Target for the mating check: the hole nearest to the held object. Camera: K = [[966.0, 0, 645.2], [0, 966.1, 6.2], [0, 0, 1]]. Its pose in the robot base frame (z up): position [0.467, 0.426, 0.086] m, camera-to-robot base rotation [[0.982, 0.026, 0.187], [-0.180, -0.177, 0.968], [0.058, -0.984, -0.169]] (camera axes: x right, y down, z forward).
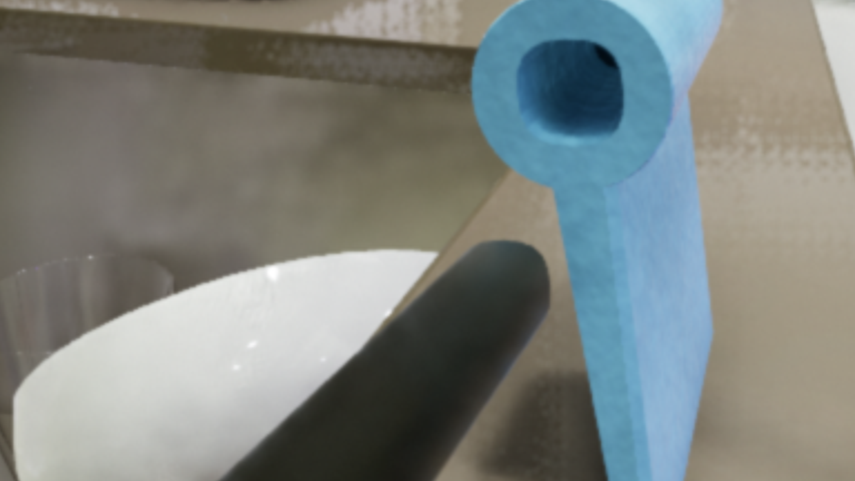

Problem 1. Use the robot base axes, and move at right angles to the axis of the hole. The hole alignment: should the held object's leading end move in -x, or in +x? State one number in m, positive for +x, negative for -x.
-0.0016
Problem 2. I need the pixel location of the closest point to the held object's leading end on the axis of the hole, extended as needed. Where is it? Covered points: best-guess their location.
(493, 170)
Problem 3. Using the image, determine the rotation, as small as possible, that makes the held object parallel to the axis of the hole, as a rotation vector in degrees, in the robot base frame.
[6, -2, -1]
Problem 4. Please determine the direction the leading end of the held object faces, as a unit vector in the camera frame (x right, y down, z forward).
[0.15, -0.05, 0.99]
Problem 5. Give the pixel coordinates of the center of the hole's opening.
(569, 93)
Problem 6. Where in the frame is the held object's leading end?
(509, 281)
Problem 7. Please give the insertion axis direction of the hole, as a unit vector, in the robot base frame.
[0.34, 0.94, 0.00]
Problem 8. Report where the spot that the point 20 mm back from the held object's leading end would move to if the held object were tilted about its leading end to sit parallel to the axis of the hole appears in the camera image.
(415, 416)
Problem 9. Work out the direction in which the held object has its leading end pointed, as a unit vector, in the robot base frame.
[0.33, 0.94, -0.11]
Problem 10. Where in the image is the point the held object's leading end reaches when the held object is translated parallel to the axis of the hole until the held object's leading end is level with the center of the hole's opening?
(580, 178)
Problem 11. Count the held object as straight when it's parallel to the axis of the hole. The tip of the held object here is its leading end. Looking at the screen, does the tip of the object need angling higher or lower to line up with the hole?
Higher
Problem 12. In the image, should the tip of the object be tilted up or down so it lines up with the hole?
up
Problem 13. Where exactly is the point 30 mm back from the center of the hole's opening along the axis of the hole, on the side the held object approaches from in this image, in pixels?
(478, 185)
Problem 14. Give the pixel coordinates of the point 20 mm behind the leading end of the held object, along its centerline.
(419, 385)
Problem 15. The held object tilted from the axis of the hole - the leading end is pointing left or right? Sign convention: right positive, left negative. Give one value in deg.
-1.0
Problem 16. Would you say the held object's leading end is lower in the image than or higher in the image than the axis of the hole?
lower
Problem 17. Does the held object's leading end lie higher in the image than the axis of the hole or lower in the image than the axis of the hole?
lower
